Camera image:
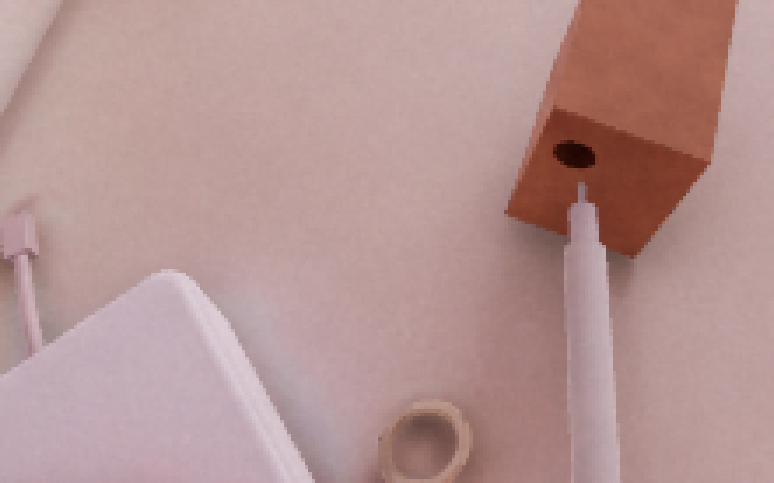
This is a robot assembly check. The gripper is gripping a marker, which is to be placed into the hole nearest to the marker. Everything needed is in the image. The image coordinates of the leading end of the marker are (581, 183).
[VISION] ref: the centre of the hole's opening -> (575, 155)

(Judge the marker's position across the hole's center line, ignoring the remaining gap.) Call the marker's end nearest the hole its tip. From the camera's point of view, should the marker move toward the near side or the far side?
Toward the far side.

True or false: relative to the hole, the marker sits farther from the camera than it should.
False

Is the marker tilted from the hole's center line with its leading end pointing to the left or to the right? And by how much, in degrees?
15° left

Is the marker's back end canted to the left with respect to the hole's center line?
No

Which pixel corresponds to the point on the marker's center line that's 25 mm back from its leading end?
(586, 291)

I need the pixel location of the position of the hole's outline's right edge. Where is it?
(596, 161)

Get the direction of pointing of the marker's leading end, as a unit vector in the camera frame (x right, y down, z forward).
[-0.05, -0.83, 0.55]

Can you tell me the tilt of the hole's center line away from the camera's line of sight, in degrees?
55

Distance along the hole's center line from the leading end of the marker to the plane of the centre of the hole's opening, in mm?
9 mm

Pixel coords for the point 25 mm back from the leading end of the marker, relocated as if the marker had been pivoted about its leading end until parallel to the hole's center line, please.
(553, 288)

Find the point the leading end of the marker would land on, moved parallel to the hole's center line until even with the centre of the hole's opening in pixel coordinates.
(590, 147)
